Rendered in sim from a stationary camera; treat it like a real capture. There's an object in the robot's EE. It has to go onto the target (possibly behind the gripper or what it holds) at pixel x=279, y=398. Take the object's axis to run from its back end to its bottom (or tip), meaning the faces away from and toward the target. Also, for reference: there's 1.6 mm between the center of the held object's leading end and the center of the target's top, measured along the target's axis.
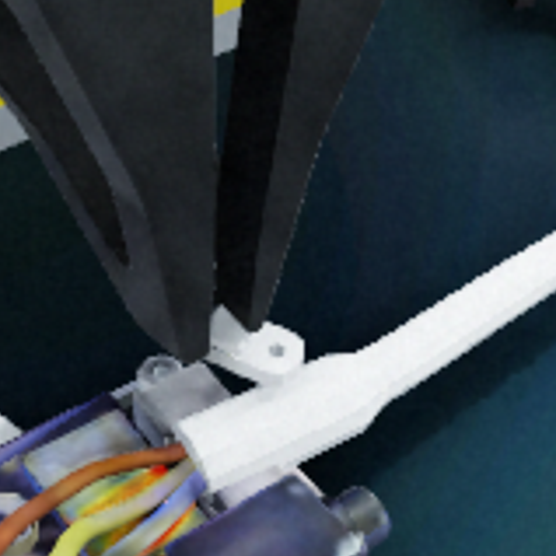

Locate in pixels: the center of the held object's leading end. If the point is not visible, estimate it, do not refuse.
(230, 345)
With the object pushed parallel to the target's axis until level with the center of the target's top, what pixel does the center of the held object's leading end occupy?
(230, 352)
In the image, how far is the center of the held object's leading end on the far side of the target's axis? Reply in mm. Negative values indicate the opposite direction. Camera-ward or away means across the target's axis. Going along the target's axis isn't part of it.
7.8
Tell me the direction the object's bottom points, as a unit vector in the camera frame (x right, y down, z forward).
[-0.04, 0.75, 0.66]
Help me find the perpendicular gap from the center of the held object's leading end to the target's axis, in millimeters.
10.5 mm
